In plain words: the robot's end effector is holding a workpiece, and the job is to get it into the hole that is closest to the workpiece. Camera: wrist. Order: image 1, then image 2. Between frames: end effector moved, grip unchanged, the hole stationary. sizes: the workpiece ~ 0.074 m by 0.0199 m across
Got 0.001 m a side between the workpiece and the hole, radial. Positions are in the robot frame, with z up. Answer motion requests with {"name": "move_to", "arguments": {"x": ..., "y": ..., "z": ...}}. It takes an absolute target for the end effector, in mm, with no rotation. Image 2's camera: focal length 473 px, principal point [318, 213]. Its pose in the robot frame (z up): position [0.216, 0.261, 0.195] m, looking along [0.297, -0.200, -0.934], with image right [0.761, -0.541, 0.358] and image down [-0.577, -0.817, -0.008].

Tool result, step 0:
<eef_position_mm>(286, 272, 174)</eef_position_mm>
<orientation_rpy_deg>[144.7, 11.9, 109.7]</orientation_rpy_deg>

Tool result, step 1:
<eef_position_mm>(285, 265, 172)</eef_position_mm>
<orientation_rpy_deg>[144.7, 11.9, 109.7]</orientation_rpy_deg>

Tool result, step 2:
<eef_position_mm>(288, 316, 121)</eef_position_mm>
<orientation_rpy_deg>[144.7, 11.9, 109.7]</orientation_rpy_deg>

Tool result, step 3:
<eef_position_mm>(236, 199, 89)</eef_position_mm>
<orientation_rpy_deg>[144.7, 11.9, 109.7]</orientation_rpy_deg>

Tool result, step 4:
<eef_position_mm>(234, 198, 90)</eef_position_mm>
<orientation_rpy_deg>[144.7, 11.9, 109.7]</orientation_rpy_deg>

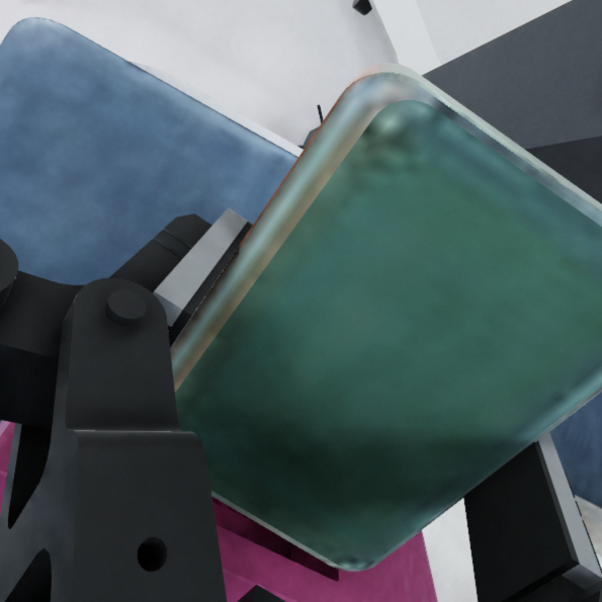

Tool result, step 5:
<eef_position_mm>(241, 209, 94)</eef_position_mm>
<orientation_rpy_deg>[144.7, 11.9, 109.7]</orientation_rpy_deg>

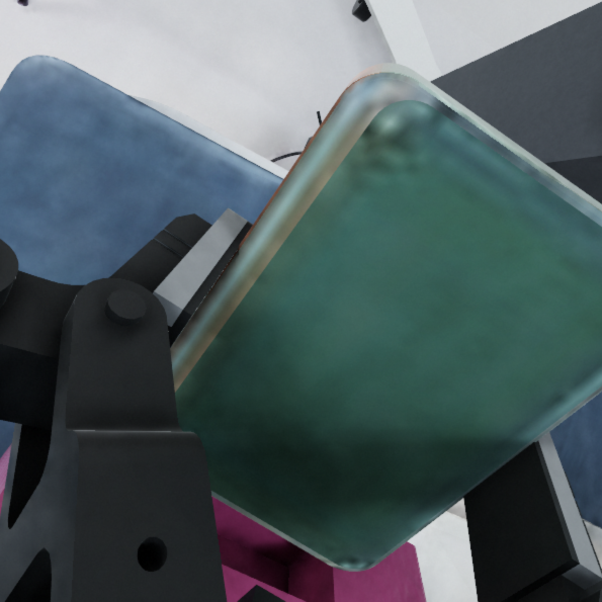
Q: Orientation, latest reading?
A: [144.7, 11.9, 109.7]
